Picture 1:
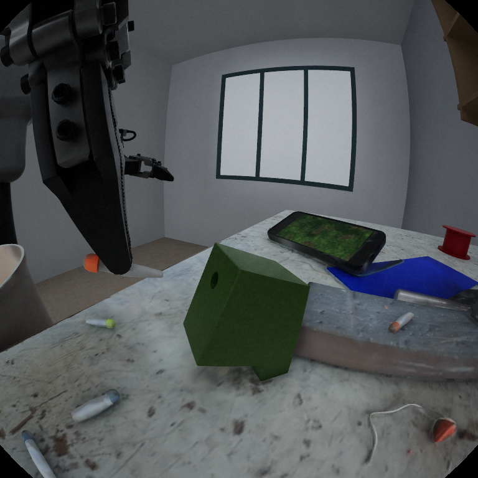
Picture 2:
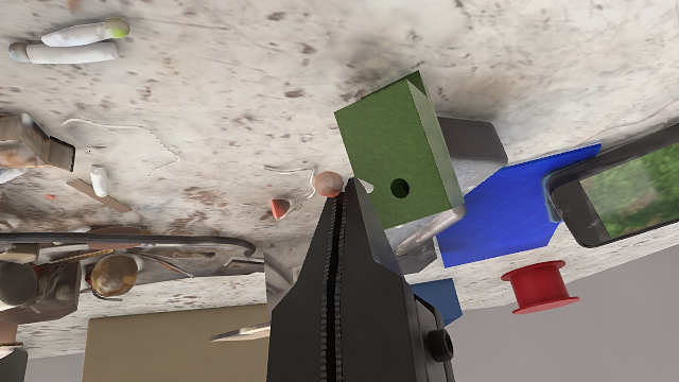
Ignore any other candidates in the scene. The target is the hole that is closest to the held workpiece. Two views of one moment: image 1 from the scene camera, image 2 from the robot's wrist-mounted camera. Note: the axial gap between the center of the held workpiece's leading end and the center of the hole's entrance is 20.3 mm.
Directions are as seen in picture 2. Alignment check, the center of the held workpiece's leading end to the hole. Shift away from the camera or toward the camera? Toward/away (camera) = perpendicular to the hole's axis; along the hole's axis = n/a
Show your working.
Picture 2: leading end at (369, 189), hole at (399, 188)
Picture 1: leading end at (162, 274), hole at (214, 280)
Let g be the gap along the axis, d the offset away from picture 2's camera, and s the offset downward in picture 2
s ≈ -0.6 mm
In picture 2 it looks 8.5 mm out along the axis: 0.27 g + 0.96 d + 0.01 s = 8.5
In picture 1 it looks 17.5 mm out along the axis: 0.91 g - 0.34 d - 0.25 s = 17.5
Solving: g = 20.2 mm, d = 3.2 mm
Final answer: toward
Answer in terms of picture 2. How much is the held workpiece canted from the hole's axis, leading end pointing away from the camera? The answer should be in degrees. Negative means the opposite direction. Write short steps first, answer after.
If it were straight, the held workpiece would be seen about 20° from end-on
It's seen about 23° from end-on
Its tail end leans 23 - 20 = 3° away from the camera, so its leading end points toward the camera
Final answer: -3
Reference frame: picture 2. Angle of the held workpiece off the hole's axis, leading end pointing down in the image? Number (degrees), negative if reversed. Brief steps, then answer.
Leading end at (369, 189)
20 mm back along its center line: (337, 183)
If it were straight, that would be at (341, 191)
The difference has a component of 8.4 px up in the image
At about 4.19 px/mm, that's 8.4 / 4.19 = 2.0 mm
Its tail end leans asin(2.0 / 20) = 6° that way, so its leading end points down in the image
Final answer: 6
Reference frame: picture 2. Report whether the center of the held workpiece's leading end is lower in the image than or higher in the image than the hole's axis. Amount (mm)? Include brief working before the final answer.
Leading end at (369, 189), hole at (399, 188)
Gap along the axis ≈ 20.3 mm
Pushed straight in, it lands at (390, 187)
Its miss has a component of 1.7 px up in the image
Scale that way ≈ 3.05 px/mm
Offset = 1.7 / 3.05 = 0.6 mm
Final answer: higher, 0.6 mm
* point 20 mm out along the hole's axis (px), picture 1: (164, 267)
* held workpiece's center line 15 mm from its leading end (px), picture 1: (119, 267)
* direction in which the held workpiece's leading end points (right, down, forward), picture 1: [0.87, 0.18, 0.47]
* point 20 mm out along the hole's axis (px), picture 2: (380, 190)
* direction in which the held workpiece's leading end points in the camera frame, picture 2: [0.45, 0.06, 0.89]
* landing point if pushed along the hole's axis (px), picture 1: (215, 286)
